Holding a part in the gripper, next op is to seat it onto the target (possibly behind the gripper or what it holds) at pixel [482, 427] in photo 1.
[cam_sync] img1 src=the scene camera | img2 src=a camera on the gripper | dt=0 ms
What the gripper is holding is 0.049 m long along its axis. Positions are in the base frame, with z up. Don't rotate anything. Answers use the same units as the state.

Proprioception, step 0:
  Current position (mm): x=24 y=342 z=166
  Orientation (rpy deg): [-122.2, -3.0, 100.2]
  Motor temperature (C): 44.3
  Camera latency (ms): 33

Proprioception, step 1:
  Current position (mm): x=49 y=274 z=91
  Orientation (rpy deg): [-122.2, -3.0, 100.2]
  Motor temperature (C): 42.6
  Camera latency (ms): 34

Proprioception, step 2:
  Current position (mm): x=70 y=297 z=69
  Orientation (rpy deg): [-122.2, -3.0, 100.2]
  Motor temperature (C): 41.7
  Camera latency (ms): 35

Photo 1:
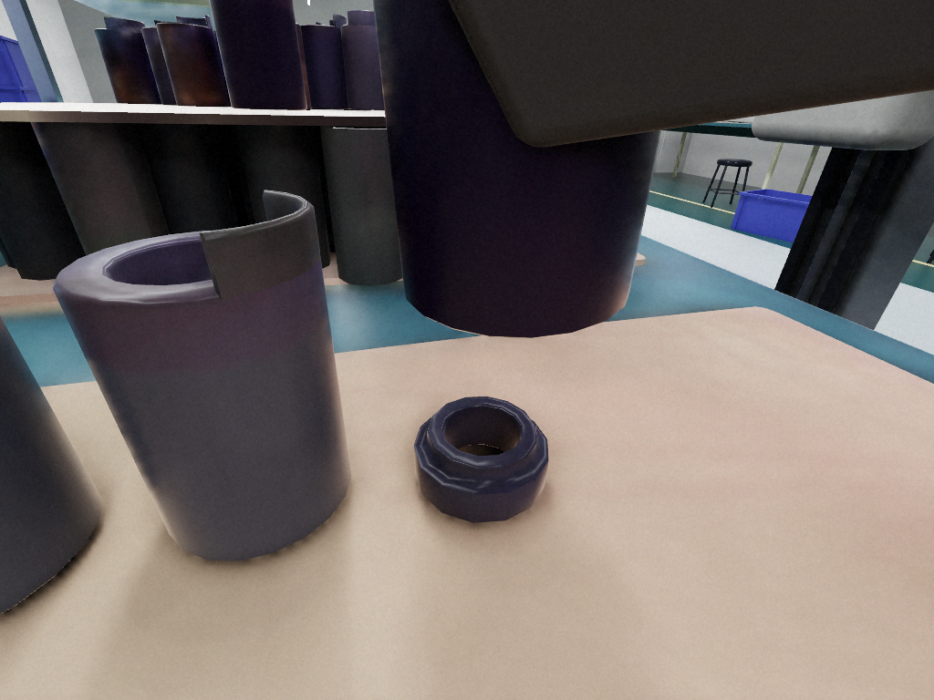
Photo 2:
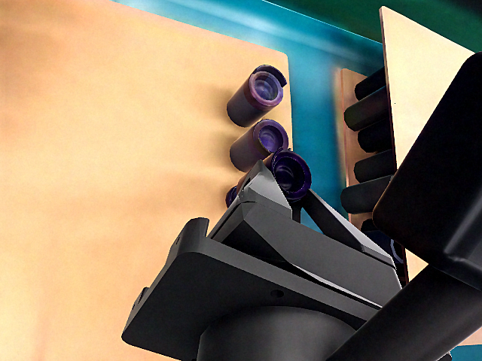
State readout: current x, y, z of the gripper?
x=70 y=297 z=69
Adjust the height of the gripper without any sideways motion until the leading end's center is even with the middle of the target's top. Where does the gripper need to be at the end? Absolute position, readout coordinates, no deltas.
x=70 y=297 z=40
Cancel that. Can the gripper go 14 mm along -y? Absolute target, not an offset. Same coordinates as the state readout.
x=70 y=283 z=69
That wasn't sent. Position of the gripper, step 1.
x=49 y=274 z=91
